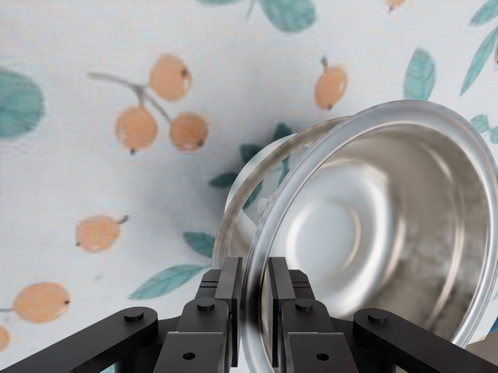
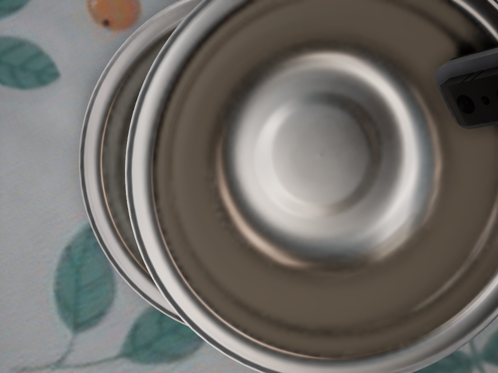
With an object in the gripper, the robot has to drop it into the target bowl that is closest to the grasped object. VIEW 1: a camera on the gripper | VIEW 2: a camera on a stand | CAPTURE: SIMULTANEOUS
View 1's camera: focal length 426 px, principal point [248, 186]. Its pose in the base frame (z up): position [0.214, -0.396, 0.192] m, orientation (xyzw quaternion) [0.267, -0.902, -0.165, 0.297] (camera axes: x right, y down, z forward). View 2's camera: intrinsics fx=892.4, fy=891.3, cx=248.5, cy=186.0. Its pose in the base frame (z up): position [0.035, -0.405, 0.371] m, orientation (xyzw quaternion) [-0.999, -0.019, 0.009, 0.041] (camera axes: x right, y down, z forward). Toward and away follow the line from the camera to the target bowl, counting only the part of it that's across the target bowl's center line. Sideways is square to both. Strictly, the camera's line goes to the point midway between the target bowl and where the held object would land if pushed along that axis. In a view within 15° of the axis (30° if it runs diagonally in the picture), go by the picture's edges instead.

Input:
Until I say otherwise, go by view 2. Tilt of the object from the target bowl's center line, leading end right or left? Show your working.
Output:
Leading end at [318, 154]
30 mm back along its center line: [339, 166]
If it were straight, that would be at [324, 143]
The difference has a component of 14.6 px right
At about 3.21 px/mm, that's 14.6 / 3.21 = 4.5 mm
Its back end leans asin(4.5 / 30) = 9° that way, so its leading end points left
=> left
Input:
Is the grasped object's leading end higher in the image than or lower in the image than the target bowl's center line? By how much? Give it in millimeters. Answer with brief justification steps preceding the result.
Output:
Leading end at [318, 154], target bowl at [259, 158]
Gap along the axis ≈ 19.1 mm
Pushed straight in, it lands at [315, 160]
Its miss has a component of 2.5 px down in the image
Scale that way ≈ 2.71 px/mm
Offset = 2.5 / 2.71 = 0.9 mm
=> lower, 0.9 mm
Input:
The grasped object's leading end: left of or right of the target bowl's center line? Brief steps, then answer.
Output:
Leading end at [318, 154], target bowl at [259, 158]
Gap along the axis ≈ 19.1 mm
Pushed straight in, it lands at [315, 160]
Its miss has a component of 56.2 px right
Scale that way ≈ 2.73 px/mm
Offset = 56.2 / 2.73 = 20.6 mm
=> right
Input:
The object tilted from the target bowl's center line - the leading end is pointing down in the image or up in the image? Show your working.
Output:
Leading end at [318, 154]
30 mm back along its center line: [339, 166]
If it were straight, that would be at [324, 143]
The difference has a component of 22.4 px down in the image
At about 3.18 px/mm, that's 22.4 / 3.18 = 7.0 mm
Its back end leans asin(7.0 / 30) = 13° that way, so its leading end points up in the image
=> up
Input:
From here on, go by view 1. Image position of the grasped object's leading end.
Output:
[324, 240]
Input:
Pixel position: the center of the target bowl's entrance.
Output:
[325, 232]
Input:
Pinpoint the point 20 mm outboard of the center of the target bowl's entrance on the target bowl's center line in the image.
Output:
[348, 254]
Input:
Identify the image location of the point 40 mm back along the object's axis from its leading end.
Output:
[386, 271]
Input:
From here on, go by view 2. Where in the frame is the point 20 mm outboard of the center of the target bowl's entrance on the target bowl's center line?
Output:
[259, 151]
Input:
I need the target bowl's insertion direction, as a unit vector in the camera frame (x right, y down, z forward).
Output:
[0.02, 0.08, 1.00]
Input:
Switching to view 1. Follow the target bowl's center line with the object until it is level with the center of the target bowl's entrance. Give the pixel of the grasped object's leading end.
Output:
[302, 219]
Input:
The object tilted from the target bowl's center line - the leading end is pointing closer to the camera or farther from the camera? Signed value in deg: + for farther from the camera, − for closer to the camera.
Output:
12
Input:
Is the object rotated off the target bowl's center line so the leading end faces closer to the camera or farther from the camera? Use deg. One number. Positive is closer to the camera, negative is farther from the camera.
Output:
-12
